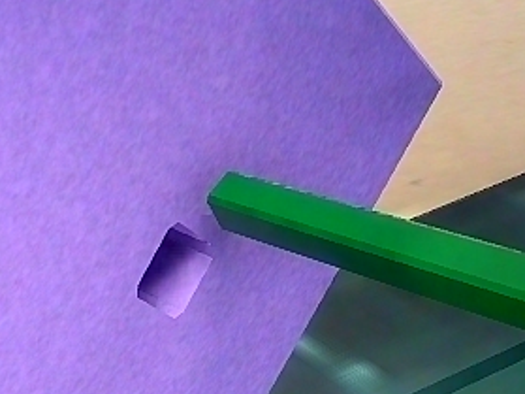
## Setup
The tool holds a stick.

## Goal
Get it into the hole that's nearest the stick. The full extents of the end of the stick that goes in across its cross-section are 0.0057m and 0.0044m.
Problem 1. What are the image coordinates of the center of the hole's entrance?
(176, 271)
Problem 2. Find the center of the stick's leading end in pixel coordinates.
(226, 200)
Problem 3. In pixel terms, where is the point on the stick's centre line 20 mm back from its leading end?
(390, 250)
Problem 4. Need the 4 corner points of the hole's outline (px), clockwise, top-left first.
(174, 218), (218, 249), (178, 320), (132, 294)
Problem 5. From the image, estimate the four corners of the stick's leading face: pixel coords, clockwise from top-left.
(229, 166), (248, 202), (223, 232), (203, 197)
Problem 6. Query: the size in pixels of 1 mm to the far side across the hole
5.1
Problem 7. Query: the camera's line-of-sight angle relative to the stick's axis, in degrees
50
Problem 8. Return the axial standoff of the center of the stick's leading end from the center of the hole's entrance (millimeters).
3
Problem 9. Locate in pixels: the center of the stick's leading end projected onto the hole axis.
(197, 281)
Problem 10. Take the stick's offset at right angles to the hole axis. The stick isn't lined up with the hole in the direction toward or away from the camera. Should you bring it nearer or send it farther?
Farther
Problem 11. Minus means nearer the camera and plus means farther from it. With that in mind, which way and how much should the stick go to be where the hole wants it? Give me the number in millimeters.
+2 mm
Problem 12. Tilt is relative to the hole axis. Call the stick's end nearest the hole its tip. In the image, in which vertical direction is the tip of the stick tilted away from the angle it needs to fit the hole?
Down
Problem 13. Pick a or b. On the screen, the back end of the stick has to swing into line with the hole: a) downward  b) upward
a
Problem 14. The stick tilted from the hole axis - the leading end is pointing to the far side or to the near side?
Far side
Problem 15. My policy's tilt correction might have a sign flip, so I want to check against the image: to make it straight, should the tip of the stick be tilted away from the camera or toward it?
The tip should be tilted toward the camera.
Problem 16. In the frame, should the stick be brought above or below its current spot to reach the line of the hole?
Below
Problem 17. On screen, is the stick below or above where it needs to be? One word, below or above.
above
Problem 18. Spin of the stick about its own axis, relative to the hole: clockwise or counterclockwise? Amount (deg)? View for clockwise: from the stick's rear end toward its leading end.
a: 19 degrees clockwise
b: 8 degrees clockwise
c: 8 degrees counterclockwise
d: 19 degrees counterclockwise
a
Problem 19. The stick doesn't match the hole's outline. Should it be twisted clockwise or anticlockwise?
anticlockwise
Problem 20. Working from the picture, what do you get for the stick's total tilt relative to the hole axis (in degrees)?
8
